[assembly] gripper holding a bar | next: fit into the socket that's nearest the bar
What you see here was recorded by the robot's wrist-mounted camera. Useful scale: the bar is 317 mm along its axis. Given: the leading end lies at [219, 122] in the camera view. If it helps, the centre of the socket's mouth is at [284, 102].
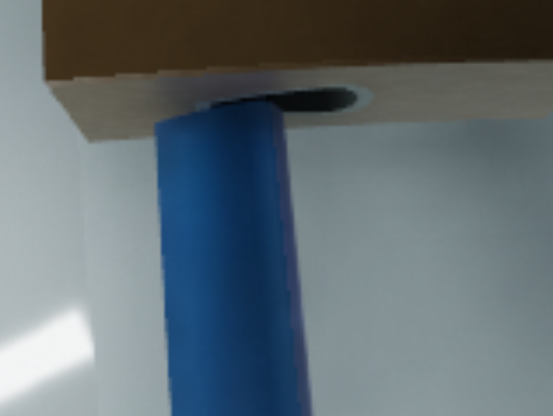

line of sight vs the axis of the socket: 75°
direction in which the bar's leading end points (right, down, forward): [-0.08, -0.96, 0.27]
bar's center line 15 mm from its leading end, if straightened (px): [228, 268]
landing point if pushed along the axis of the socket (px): [218, 104]

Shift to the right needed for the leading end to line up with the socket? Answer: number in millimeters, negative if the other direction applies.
6.7

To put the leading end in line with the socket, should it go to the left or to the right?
right
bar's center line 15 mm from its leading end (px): [230, 257]

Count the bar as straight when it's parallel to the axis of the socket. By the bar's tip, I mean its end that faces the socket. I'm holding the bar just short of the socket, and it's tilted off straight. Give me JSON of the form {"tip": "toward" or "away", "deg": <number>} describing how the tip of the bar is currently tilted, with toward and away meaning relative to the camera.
{"tip": "away", "deg": 15}
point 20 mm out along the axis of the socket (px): [297, 295]

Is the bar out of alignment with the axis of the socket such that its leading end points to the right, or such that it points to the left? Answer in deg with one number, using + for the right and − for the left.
-1
